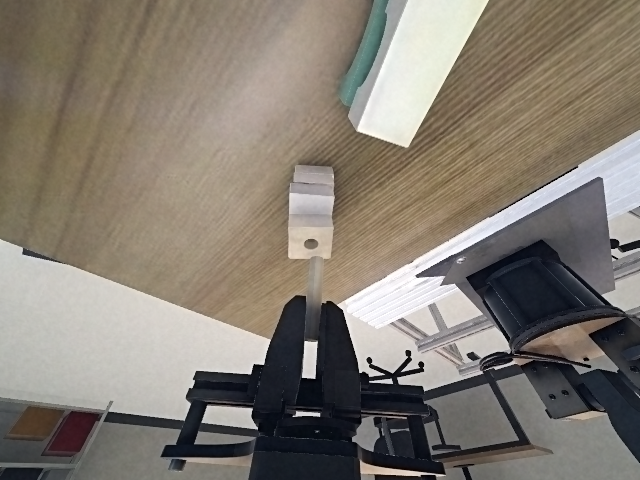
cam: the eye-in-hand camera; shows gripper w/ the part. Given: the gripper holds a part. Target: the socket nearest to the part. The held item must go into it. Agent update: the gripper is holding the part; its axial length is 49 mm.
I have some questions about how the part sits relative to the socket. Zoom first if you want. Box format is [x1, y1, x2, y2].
[260, 210, 360, 310]
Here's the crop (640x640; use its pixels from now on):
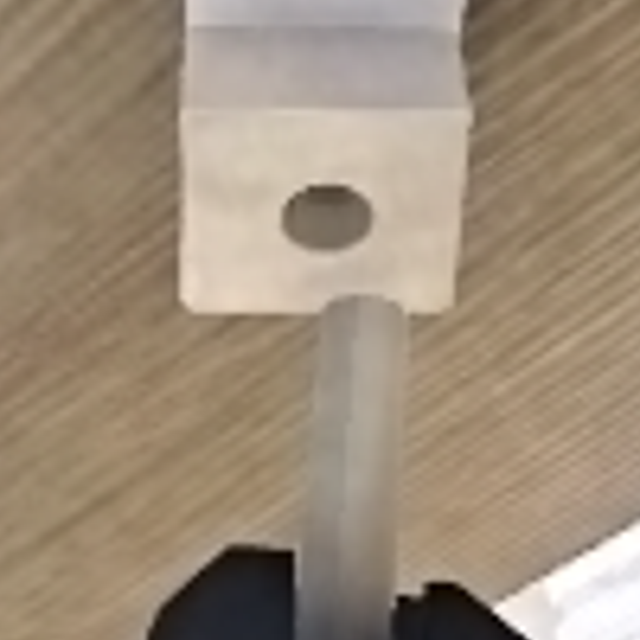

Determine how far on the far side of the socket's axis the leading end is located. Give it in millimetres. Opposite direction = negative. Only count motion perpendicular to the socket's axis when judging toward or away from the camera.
+1.0

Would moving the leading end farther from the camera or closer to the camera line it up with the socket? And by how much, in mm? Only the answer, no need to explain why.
1.0 mm closer
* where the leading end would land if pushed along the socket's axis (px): [359, 225]
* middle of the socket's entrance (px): [327, 220]

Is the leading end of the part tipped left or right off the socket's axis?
right

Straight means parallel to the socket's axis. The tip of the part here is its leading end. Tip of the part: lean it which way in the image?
Left
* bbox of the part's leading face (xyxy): [322, 294, 408, 334]
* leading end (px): [365, 314]

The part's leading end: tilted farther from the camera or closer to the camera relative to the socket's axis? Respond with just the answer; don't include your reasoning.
closer

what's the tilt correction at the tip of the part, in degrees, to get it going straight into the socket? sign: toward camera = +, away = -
-16°
